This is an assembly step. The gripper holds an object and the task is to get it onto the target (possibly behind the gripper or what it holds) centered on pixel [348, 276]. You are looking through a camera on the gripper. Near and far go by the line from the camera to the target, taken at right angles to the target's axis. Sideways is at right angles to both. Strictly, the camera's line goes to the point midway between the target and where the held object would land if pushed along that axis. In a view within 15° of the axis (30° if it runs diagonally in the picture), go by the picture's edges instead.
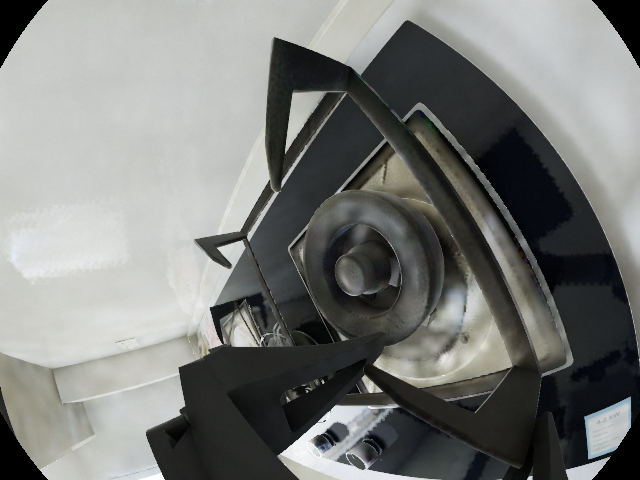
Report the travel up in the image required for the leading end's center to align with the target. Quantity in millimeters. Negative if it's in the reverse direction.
0
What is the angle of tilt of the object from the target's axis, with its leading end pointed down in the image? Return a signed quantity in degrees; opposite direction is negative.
-1
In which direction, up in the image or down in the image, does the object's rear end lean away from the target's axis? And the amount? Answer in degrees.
Down, 1 degree
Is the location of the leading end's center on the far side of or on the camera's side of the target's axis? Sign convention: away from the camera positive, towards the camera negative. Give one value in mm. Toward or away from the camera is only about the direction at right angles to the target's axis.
11
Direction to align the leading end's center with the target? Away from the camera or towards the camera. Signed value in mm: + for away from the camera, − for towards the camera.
-11
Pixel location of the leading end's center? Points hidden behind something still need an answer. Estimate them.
(333, 282)
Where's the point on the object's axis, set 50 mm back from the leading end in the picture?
(278, 303)
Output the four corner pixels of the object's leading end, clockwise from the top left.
(348, 64), (543, 377), (321, 404), (239, 232)
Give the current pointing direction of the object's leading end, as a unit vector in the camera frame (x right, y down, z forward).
[0.73, -0.17, 0.67]
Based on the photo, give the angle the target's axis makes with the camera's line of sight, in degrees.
44 degrees
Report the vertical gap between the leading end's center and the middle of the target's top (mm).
6 mm
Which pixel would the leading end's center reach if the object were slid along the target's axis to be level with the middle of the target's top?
(339, 279)
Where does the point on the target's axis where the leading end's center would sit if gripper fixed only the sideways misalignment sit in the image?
(342, 278)
